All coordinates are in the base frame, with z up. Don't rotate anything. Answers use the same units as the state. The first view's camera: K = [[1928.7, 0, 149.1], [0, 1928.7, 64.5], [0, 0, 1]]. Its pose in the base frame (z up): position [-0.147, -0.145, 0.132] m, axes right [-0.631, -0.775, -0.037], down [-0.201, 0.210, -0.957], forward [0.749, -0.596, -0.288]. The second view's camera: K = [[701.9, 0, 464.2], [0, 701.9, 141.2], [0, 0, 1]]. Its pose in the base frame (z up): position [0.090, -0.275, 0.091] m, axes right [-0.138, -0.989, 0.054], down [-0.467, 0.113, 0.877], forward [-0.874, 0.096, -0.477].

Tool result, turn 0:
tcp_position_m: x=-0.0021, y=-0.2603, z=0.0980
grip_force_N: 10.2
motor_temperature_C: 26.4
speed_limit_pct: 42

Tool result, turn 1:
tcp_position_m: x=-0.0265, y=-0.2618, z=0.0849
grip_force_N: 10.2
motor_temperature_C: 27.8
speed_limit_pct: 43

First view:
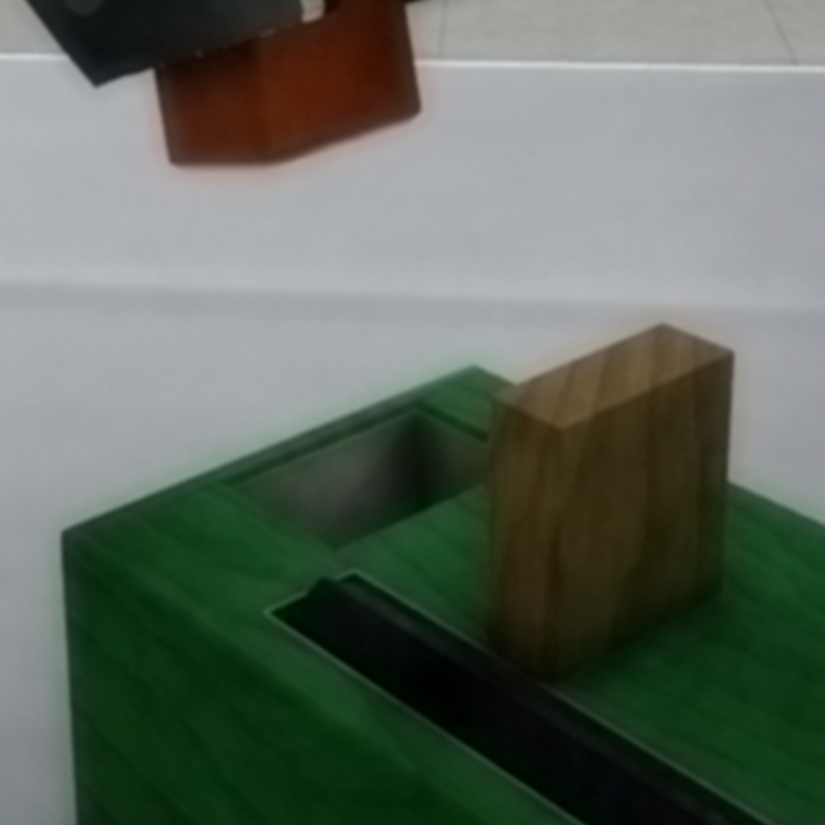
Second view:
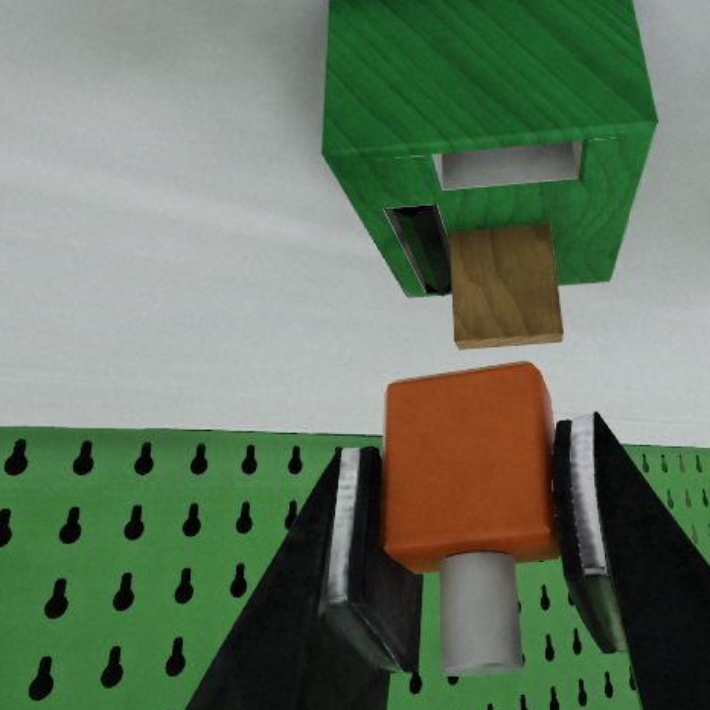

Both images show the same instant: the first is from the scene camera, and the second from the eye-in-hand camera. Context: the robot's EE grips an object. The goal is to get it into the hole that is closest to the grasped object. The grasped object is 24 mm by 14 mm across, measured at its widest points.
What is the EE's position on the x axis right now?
-0.0265 m

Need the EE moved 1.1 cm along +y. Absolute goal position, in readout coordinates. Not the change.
x=-0.0265, y=-0.2508, z=0.0849

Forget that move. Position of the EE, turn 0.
x=-0.0021, y=-0.2603, z=0.0980

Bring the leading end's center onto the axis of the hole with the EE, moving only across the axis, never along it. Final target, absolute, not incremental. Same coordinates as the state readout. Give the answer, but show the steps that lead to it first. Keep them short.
Now at x=-0.0265, y=-0.2618, z=0.0849
Move by x=-0.0011, y=-0.0093, z=0.0000
x: -0.0265 - 0.0011 = -0.0276
y: -0.2618 - 0.0093 = -0.2711
z: 0.0849 + 0.0000 = 0.0849
So: x=-0.0276, y=-0.2711, z=0.0849
